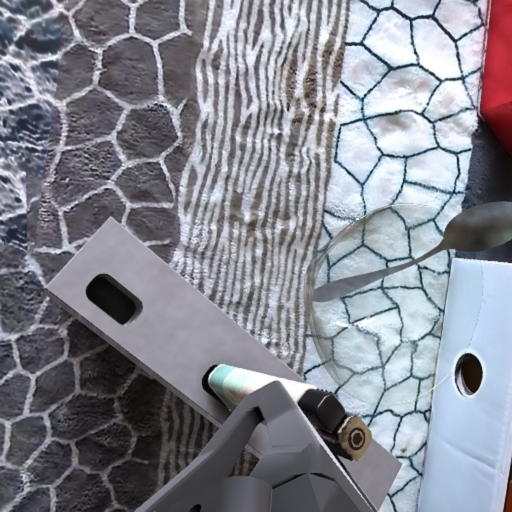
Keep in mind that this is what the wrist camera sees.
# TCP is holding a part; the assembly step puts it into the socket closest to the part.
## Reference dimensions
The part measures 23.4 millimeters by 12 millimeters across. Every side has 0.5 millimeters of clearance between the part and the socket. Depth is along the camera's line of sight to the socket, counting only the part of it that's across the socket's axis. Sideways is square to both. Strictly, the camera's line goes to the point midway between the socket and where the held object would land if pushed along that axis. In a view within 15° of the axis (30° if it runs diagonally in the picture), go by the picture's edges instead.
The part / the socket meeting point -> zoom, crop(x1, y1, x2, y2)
crop(110, 280, 330, 500)
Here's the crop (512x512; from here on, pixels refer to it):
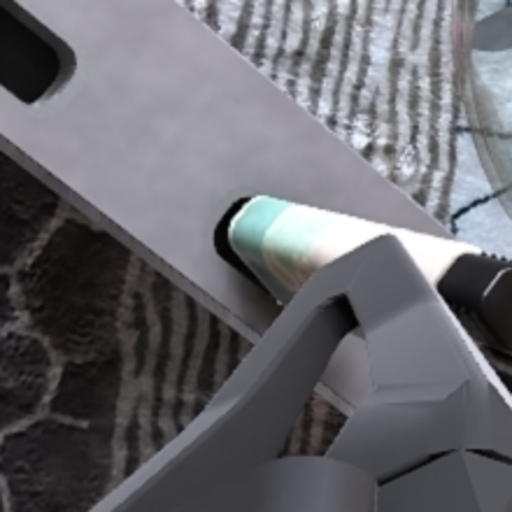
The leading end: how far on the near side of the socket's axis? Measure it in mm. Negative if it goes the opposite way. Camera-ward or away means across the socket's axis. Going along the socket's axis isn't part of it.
-0.4
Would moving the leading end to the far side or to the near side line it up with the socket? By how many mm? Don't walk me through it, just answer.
near side, 0.4 mm
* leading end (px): (276, 252)
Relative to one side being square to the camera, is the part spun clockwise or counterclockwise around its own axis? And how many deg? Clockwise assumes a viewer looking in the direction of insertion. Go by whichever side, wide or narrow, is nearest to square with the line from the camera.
clockwise, 27°
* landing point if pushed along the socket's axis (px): (273, 251)
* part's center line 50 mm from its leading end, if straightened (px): (396, 294)
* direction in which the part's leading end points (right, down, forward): [-0.49, 0.09, 0.87]
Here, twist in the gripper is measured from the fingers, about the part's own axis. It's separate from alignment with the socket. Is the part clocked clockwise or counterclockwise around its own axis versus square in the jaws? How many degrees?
counterclockwise, 2°
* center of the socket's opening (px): (271, 252)
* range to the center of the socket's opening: 22.8 cm
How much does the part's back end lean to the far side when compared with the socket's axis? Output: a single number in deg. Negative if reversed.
5
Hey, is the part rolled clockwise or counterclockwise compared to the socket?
clockwise
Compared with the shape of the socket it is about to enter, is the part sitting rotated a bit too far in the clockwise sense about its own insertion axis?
Yes
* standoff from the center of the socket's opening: 1.8 mm
